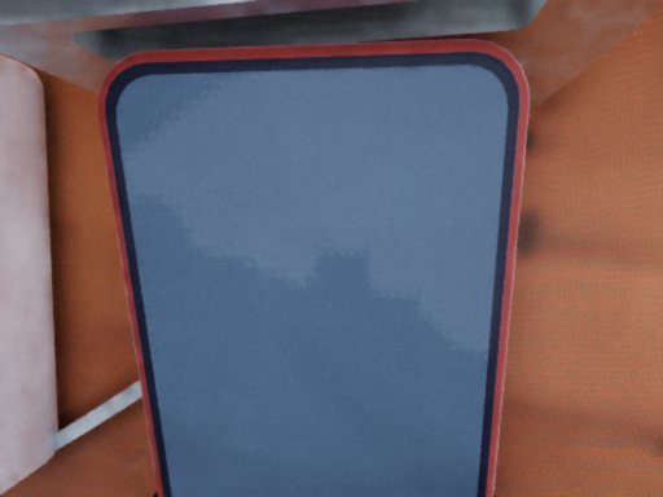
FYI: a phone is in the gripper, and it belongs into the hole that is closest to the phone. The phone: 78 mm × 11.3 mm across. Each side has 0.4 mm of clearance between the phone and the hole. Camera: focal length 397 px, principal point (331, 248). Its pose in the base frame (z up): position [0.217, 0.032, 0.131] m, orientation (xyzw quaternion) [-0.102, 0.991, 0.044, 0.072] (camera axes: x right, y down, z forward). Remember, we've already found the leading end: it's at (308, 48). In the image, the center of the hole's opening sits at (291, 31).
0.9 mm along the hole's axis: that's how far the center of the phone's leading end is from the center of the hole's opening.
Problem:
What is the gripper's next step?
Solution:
Swing the phone's back end 10 degrees nearer to the camera, pivoting on its leading end. Roll it 7 degrees anticlockwise, as seen from its back end. Move the phone 3 mm to the left and 4 mm nearer to the camera. Then push it straight in.
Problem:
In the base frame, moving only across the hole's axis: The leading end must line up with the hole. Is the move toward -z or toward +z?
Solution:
+z
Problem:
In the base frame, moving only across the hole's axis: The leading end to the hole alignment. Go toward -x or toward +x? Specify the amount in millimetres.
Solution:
+x, 2 mm
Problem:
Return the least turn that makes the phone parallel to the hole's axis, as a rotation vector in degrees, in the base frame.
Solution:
[10, 2, 1]
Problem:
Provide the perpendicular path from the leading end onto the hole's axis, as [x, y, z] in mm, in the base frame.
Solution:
[1.8, 0.4, 5.0]
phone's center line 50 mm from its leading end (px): (317, 305)
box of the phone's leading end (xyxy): [114, 34, 505, 60]
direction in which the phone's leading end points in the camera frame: [-0.02, -0.97, -0.24]
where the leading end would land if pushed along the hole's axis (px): (308, 43)
